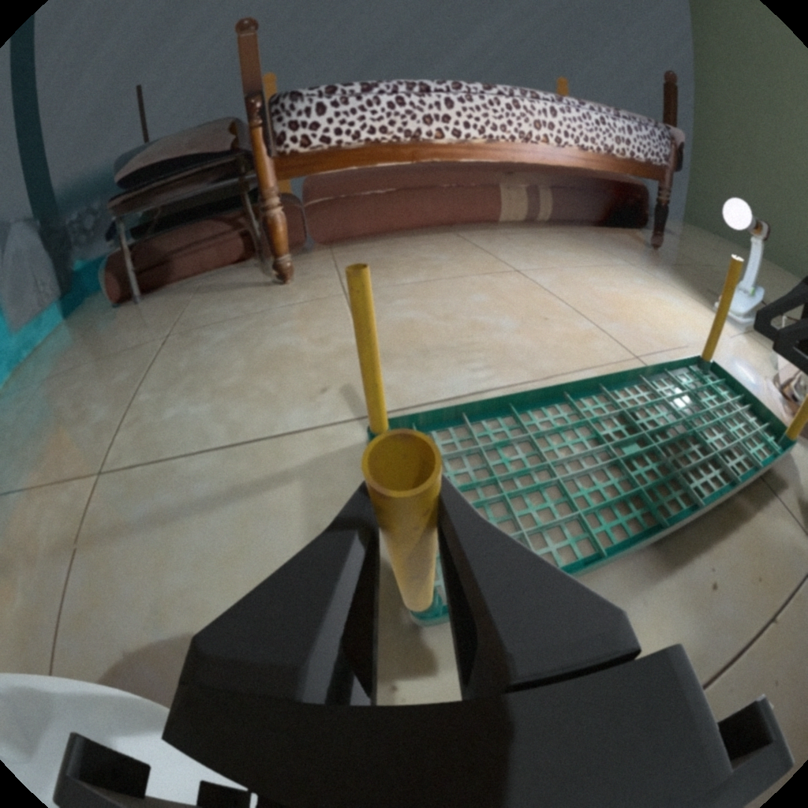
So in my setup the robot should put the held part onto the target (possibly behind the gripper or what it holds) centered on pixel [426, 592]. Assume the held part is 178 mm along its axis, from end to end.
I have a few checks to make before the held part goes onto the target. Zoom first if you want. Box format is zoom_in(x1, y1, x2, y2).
zoom_in(360, 550, 470, 660)
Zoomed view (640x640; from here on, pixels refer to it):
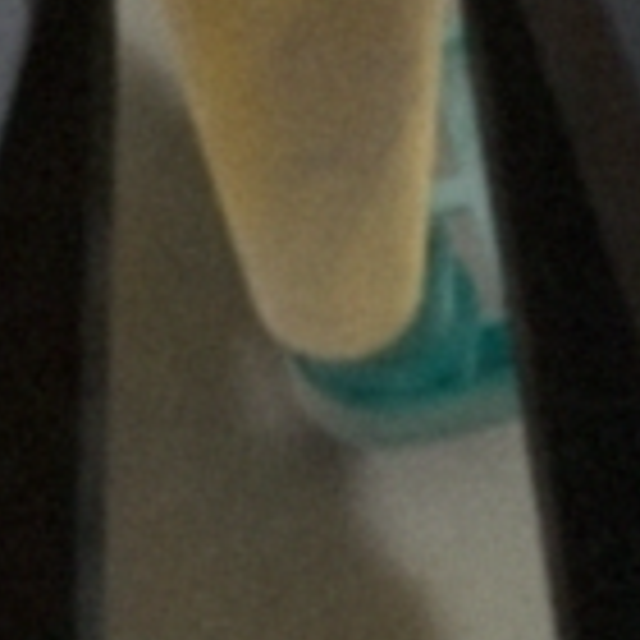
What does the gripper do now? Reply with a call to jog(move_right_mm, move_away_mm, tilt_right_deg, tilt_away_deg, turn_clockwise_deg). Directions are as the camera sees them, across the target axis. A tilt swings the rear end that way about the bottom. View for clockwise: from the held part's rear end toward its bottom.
jog(5.8, 5.3, 0, 10, 0)
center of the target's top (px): [384, 249]
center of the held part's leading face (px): [336, 279]
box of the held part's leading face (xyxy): [251, 199, 421, 360]
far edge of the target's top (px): [379, 190]
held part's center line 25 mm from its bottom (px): [331, 237]
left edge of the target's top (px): [318, 254]
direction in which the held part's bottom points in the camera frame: [0.06, 0.65, 0.76]
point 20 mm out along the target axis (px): [381, 184]
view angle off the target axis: 21.6°
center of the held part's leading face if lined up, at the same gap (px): [383, 234]
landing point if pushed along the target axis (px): [338, 293]
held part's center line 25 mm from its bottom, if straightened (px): [328, 198]
